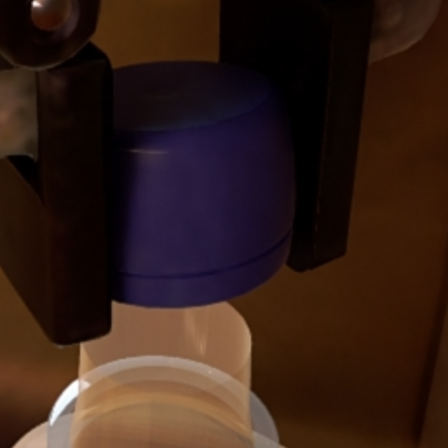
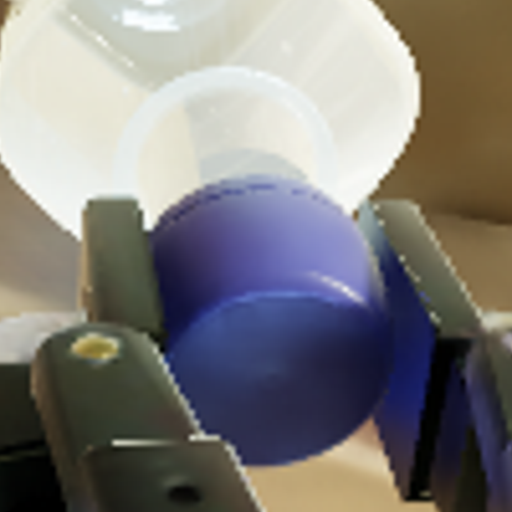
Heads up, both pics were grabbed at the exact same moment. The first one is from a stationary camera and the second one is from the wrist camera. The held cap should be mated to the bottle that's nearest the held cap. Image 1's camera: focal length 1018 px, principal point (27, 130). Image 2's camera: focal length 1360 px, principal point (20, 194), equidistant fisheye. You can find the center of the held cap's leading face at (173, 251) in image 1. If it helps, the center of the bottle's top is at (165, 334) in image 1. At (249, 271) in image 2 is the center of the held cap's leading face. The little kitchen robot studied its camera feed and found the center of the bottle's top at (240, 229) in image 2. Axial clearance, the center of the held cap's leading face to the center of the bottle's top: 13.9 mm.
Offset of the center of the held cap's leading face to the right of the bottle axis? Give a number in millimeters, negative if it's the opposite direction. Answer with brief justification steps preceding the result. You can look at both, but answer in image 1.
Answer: Leading end at (173, 251), bottle at (165, 334)
Gap along the axis ≈ 13.9 mm
Pushed straight on, it lands at (170, 336)
Its miss has a component of 5.4 px right
Scale that way ≈ 7.45 px/mm
Offset = 5.4 / 7.45 = 0.7 mm
Answer: 0.7
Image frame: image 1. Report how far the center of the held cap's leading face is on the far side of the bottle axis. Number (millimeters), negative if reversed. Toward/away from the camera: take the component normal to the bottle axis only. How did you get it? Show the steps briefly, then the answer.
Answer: Image 1: leading end at (173, 251), bottle at (165, 334)
Image 2: leading end at (249, 271), bottle at (240, 229)
Let g be the gap along the axis, d the offset away from image 1's camera, and s the offset to the right in image 1
s ≈ 0.7 mm
In image 1 it looks 10.5 mm out along the axis: 0.77 g + 0.64 d = 10.5
In image 2 it looks -0.3 mm across the axis (right is positive): -0.76 d - 0.65 s = -0.3
Solving: g = 13.8 mm, d = -0.2 mm
Answer: -0.2
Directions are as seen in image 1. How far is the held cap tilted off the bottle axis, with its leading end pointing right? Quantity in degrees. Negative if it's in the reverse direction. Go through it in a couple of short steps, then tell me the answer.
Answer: Leading end at (173, 251)
20 mm back along its center line: (164, 106)
If it were straight, that would be at (179, 114)
The difference has a component of 15.3 px left
At about 8.36 px/mm, that's 15.3 / 8.36 = 1.8 mm
Its back end leans asin(1.8 / 20) = 5° that way, so its leading end points right
Answer: 5
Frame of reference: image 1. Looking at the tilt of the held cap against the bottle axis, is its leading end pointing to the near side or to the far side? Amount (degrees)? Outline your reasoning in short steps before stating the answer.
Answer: If it were straight, the held cap would be seen about 55° from end-on
It's seen about 62° from end-on
Its back end leans 62 - 55 = 7° to the far side, so its leading end points to the near side
Answer: 7° to the near side
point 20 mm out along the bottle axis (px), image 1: (169, 210)
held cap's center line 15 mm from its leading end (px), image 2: (264, 344)
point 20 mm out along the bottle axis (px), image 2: (258, 297)
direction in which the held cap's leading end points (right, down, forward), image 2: [0.02, -0.52, 0.85]
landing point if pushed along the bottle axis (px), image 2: (237, 225)
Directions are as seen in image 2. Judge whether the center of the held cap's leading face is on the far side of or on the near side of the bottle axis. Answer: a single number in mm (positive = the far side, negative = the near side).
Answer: -0.7
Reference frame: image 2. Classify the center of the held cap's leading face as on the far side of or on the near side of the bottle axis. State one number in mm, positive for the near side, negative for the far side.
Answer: 0.7
